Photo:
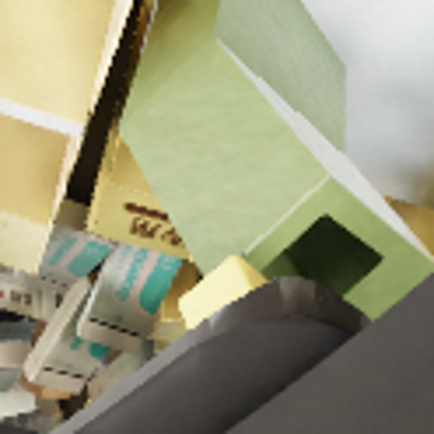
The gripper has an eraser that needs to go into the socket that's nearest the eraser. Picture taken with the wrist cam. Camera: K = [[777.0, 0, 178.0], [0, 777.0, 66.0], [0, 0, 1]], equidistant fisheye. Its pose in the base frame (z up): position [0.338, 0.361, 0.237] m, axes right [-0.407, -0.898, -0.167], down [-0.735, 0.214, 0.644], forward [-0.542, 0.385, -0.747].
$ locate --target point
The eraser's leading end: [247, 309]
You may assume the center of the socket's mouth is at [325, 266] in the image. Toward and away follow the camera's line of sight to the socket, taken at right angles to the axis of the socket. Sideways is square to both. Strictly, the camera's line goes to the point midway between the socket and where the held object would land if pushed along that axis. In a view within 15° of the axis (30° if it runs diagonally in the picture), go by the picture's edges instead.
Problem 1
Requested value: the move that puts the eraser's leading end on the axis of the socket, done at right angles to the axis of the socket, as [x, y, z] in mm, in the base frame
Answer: [-7.6, -14.1, -10.2]
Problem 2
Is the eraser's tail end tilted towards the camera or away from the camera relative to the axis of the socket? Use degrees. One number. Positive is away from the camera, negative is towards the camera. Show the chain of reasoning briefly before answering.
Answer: If it were straight, the eraser would be seen about 59° from end-on
It's seen about 45° from end-on
Its tail end leans 59 - 45 = 14° towards the camera, so its leading end points away from the camera
Answer: -14
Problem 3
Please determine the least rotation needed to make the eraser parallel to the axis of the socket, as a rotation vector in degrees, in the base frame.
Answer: [3, -13, -8]
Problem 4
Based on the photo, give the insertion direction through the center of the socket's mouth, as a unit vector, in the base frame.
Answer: [0.15, 0.53, -0.84]
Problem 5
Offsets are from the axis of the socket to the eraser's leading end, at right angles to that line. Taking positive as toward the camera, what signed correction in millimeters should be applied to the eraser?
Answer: -8.5 mm
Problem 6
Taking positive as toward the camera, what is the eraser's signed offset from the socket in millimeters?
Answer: +8.5 mm
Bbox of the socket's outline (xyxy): [256, 212, 385, 311]
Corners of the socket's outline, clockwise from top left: [256, 274], [324, 212], [385, 258], [326, 311]
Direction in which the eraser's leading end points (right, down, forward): [-0.25, -0.37, 0.89]
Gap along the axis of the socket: 3.2 mm
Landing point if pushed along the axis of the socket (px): [239, 297]
